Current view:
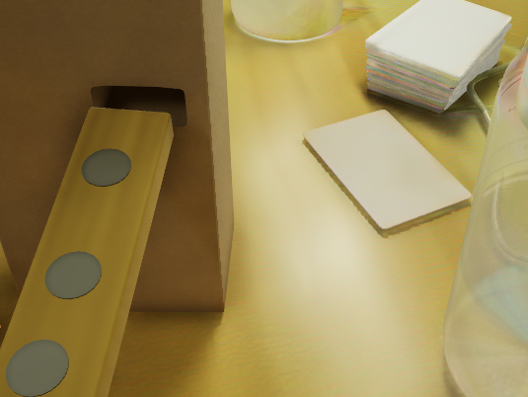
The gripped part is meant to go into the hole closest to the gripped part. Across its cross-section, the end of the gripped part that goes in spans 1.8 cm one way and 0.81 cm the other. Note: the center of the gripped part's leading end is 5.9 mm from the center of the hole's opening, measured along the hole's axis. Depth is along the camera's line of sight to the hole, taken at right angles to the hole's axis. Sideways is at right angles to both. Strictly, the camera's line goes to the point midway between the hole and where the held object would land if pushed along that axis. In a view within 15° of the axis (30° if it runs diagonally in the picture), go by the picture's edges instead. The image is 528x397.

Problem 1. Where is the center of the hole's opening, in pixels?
[139, 106]

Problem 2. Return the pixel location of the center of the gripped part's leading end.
[132, 120]

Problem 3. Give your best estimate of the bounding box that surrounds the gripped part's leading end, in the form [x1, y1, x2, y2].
[88, 105, 174, 134]

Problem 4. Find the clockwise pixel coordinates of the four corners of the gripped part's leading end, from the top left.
[88, 105], [171, 111], [174, 134], [95, 129]

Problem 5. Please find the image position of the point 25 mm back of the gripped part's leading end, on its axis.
[104, 211]

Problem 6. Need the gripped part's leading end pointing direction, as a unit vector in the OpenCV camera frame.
[0.03, -0.75, 0.66]

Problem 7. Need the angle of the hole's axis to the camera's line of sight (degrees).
38

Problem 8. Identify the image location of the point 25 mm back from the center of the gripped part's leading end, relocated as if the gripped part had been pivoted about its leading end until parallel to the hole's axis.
[107, 197]

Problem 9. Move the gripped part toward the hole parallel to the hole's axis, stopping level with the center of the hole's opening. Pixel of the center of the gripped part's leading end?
[137, 104]

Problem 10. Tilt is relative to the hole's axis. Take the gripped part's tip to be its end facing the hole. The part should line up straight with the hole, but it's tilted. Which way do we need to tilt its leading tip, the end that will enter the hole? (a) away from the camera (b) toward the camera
a

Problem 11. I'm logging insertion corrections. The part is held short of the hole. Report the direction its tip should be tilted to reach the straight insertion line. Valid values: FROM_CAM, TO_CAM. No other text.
FROM_CAM

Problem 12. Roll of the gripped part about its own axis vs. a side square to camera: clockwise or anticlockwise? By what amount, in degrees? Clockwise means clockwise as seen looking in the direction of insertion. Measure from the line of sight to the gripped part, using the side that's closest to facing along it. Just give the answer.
19° anticlockwise
